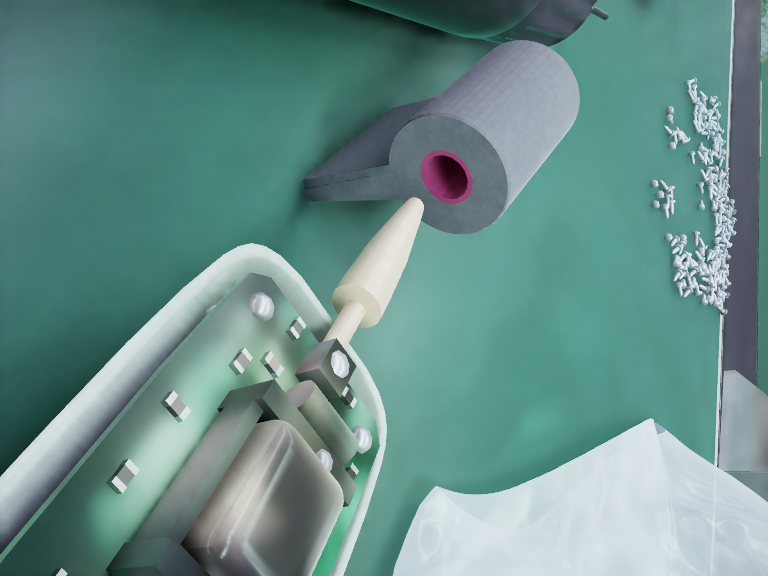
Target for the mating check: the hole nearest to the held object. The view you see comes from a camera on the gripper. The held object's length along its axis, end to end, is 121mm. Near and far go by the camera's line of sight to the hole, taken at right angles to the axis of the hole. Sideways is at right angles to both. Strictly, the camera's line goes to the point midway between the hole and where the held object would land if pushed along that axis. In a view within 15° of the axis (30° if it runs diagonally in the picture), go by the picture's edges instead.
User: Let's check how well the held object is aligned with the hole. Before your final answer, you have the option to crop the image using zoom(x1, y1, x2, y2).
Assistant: zoom(300, 120, 510, 330)
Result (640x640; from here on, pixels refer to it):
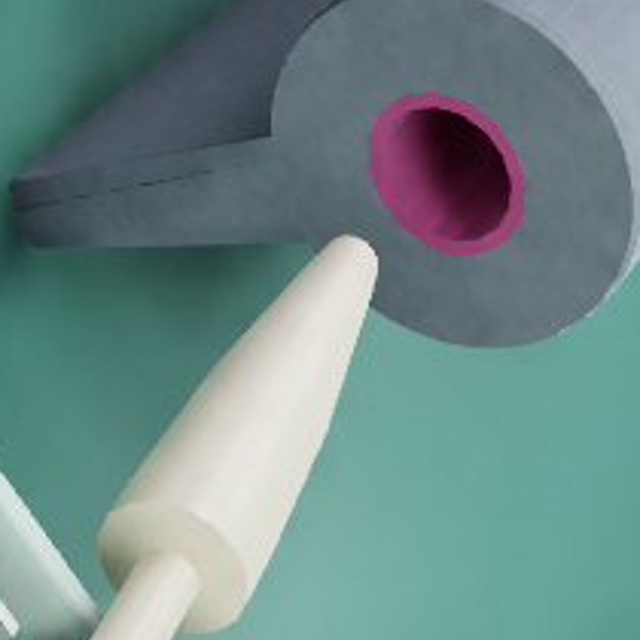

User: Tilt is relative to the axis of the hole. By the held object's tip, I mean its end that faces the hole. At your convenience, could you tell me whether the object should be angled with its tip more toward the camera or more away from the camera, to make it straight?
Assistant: Toward

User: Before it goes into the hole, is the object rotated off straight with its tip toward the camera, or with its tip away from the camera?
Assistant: It's rotated with its tip away from the camera.

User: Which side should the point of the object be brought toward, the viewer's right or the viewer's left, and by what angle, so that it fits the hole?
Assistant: The viewer's right, 8.1°

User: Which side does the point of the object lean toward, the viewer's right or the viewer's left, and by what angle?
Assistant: The viewer's left, 8.1°

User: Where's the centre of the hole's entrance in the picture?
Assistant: x=445, y=175

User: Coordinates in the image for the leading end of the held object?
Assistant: x=351, y=260

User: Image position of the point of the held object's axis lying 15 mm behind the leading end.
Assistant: x=249, y=435

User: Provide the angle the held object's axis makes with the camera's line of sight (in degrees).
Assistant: 35.4°

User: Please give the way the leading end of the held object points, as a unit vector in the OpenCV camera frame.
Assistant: [0.32, -0.59, 0.74]

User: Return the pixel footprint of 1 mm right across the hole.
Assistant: 19.7

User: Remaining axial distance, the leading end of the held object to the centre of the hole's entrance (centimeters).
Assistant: 0.95 cm

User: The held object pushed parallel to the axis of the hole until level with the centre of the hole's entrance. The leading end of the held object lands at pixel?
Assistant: x=437, y=172

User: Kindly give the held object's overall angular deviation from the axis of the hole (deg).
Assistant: 10.3°
